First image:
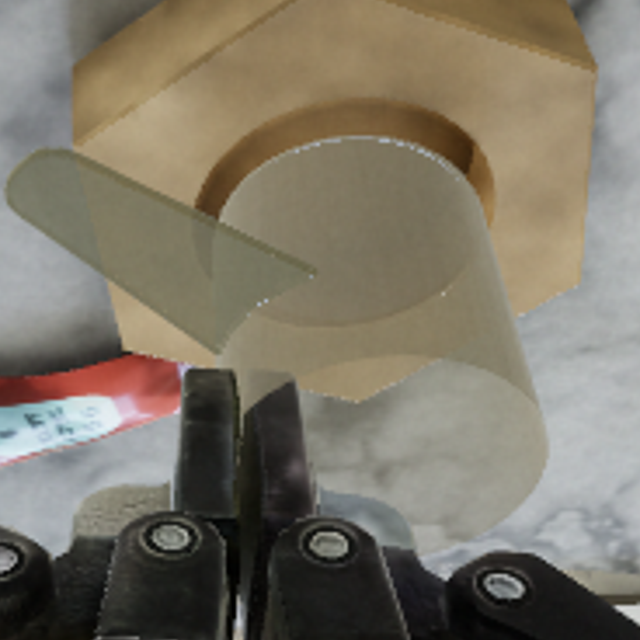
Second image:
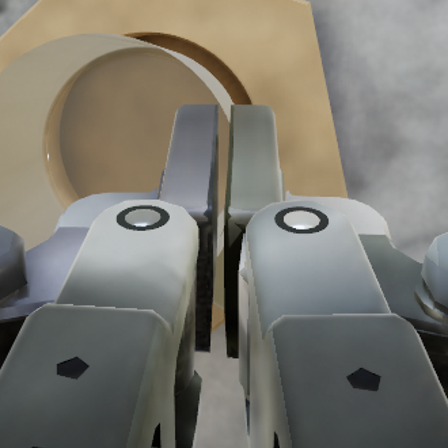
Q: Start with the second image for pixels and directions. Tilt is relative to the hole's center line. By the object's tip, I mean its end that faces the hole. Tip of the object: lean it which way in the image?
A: Right
